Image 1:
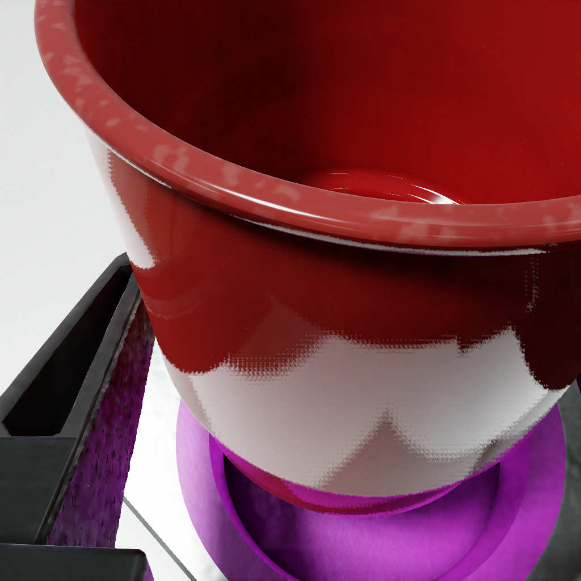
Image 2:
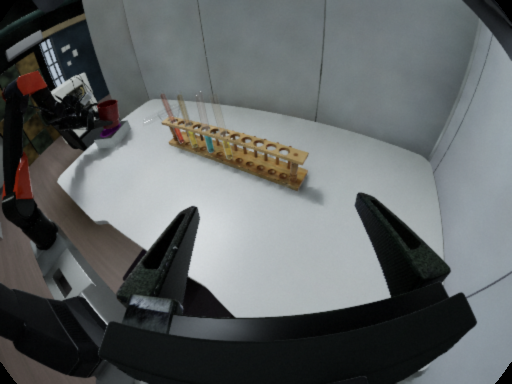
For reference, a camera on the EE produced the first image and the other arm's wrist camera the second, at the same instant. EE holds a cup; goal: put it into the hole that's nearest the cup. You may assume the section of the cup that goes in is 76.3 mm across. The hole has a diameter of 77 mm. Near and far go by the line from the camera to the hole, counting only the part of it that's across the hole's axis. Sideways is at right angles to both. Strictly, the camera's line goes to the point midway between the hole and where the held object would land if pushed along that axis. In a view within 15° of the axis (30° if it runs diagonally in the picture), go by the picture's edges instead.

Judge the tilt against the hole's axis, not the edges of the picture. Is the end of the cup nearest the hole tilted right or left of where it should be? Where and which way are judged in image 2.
left
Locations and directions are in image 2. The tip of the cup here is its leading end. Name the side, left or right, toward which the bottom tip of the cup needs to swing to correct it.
right
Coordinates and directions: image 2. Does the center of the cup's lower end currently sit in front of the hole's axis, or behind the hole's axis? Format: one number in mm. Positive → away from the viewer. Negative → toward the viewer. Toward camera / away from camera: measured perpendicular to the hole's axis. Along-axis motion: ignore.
3.5
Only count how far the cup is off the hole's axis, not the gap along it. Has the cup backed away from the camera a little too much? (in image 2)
Yes
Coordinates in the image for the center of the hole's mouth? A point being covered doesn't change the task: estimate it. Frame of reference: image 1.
[367, 427]
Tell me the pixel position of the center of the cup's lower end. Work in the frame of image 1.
[348, 365]
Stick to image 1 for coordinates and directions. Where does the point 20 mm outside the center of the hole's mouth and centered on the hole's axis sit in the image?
[375, 409]
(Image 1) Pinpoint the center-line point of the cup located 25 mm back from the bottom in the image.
[358, 300]
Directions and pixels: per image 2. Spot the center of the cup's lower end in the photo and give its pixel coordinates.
[111, 124]
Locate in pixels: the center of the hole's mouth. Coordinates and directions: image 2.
[110, 129]
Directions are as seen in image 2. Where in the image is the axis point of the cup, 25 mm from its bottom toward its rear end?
[109, 119]
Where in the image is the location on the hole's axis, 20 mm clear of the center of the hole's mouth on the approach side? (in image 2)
[108, 125]
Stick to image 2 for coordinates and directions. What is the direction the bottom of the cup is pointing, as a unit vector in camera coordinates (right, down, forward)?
[-0.16, 0.72, 0.68]
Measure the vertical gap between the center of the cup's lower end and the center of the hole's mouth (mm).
14.9
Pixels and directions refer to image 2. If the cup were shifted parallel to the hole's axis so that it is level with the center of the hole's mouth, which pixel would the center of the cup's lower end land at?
[112, 128]
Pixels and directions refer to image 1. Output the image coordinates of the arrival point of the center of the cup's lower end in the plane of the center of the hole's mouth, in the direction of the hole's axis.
[345, 382]
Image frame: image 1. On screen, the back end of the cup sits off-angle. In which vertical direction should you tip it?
Down
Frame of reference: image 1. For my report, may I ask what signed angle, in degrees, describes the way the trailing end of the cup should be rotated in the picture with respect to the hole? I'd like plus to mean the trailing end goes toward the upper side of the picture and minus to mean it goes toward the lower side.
-14°
